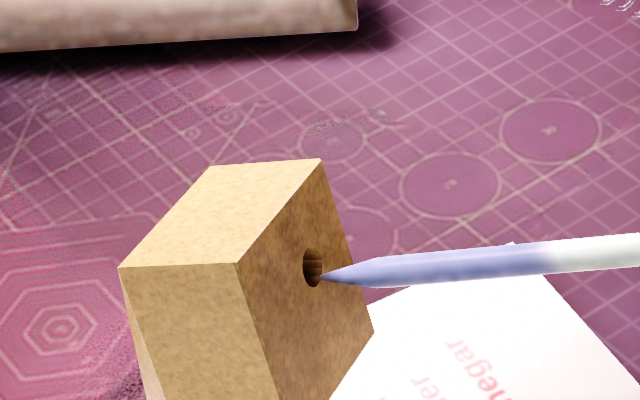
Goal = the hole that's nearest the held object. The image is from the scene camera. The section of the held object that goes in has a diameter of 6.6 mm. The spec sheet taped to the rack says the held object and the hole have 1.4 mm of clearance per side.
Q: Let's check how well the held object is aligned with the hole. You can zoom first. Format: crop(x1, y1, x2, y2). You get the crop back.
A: crop(250, 230, 410, 390)
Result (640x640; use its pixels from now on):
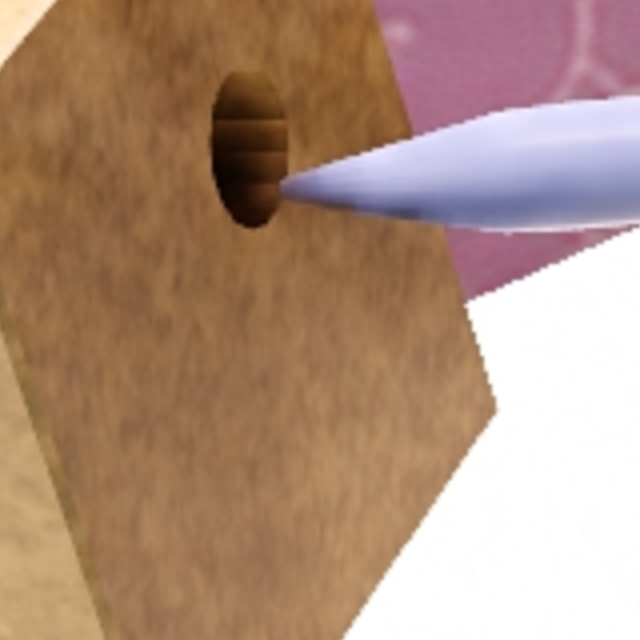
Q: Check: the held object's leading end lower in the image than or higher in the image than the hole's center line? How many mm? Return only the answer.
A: 2.6 mm lower
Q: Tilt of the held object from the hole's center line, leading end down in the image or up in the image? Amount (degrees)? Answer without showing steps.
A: 3° down
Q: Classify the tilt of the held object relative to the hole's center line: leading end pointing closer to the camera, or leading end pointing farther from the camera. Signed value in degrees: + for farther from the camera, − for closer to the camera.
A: 2
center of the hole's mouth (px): (250, 146)
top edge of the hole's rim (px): (246, 63)
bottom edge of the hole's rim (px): (253, 230)
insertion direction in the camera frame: [-0.88, 0.05, 0.47]
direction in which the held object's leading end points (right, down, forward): [-0.86, 0.10, 0.50]
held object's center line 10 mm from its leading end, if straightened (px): (443, 185)
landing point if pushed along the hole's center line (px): (246, 193)
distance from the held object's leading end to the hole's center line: 2.7 mm
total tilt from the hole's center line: 3°
